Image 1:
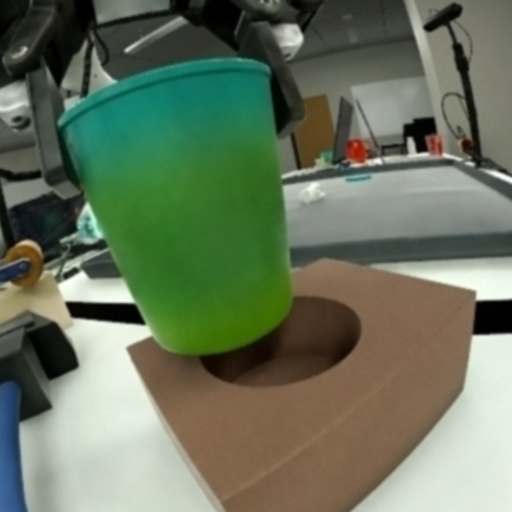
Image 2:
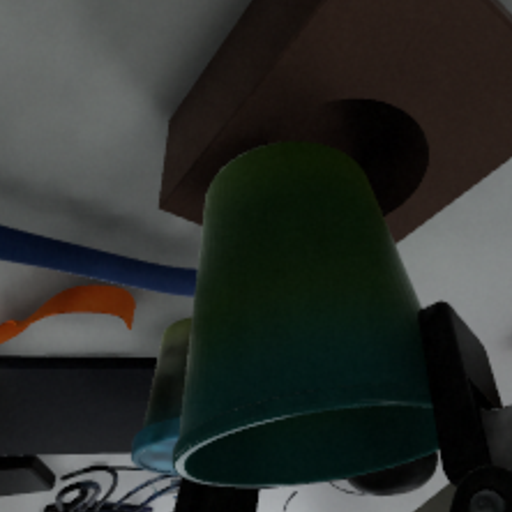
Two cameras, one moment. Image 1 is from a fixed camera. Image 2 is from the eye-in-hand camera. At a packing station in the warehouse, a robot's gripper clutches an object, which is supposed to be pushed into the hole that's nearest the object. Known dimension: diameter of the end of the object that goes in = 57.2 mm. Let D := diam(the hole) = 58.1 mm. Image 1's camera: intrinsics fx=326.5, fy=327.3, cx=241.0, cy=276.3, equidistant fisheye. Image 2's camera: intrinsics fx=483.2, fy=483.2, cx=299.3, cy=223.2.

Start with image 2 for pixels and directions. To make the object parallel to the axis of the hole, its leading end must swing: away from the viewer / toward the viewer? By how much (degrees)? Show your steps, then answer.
If it were straight, the object would be seen about 45° from end-on
It's seen about 49° from end-on
Its back end leans 49 - 45 = 4° away from the viewer, so its leading end points toward the viewer
=> Away, 4 deg
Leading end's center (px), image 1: (222, 313)
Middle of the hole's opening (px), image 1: (278, 332)
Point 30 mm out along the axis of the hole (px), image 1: (261, 252)
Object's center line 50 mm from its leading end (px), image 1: (183, 175)
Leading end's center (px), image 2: (287, 198)
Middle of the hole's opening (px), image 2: (342, 172)
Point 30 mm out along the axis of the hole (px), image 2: (359, 241)
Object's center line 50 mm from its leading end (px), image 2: (309, 343)
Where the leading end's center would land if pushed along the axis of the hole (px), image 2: (285, 179)
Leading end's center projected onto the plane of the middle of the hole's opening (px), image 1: (228, 334)
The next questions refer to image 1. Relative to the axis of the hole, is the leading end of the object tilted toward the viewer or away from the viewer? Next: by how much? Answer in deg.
Away, 4 deg
